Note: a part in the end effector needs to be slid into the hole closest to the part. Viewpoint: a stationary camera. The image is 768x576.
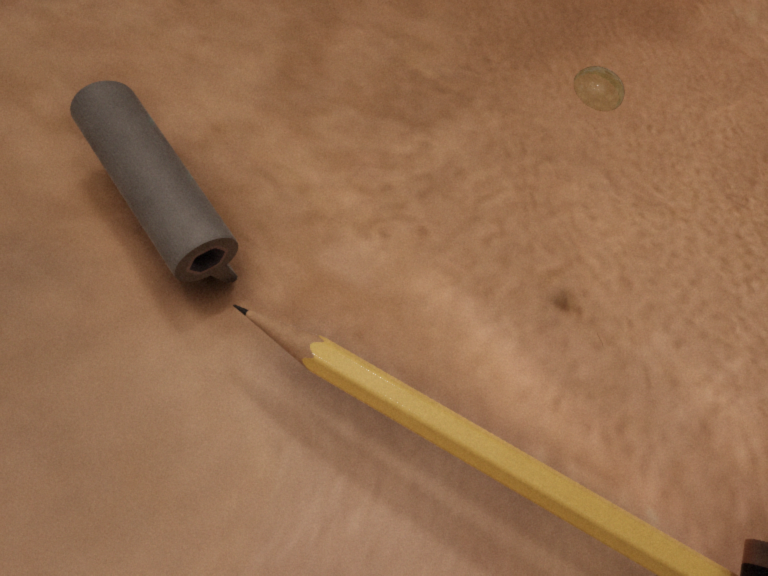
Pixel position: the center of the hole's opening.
[207, 260]
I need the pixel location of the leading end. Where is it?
[233, 304]
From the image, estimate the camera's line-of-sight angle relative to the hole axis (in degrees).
63.3
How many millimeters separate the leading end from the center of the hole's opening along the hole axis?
14 mm
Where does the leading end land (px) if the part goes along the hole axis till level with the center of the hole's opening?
[199, 254]
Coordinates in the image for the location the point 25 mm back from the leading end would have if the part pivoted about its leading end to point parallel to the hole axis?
[299, 404]
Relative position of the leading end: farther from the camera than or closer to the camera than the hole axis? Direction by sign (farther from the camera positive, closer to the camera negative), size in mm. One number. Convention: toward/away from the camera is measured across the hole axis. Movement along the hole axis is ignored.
-4
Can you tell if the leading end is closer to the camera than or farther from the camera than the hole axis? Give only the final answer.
closer
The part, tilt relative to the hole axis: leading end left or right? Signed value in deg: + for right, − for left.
-24.1
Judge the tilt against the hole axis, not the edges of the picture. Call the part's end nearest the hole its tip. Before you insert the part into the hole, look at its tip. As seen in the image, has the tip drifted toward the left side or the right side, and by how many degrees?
The left side, 24.1 degrees
